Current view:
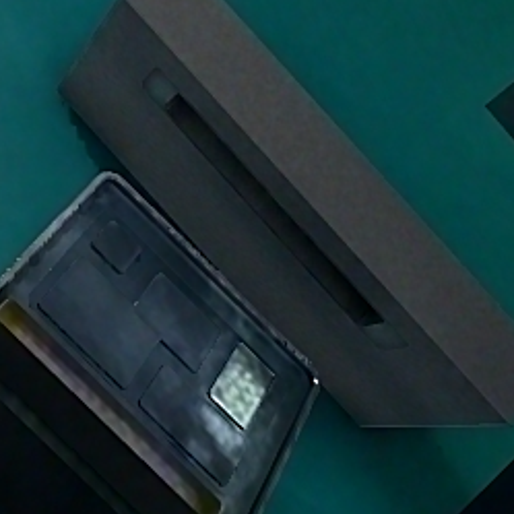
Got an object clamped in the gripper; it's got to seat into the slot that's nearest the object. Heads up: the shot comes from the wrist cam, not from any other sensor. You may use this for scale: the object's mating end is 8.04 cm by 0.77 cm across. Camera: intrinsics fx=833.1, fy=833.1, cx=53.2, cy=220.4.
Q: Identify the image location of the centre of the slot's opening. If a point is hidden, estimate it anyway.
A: [271, 212]

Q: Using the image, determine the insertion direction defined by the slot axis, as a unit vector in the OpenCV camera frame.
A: [0.70, -0.63, 0.35]

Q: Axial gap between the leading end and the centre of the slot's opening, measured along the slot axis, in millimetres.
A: 26.8 mm

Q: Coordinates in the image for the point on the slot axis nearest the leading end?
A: [210, 275]

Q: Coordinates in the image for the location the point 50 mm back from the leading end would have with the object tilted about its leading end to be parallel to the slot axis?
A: [81, 409]

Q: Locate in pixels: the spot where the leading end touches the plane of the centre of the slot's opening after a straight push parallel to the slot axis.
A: [271, 213]

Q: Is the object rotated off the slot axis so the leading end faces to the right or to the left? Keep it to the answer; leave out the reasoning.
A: left

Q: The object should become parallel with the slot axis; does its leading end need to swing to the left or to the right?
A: right

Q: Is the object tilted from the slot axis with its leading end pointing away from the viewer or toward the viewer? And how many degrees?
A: away, 19 degrees

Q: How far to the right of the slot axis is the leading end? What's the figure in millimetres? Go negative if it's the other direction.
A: 0.3

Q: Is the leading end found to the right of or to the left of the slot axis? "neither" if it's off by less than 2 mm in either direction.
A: neither
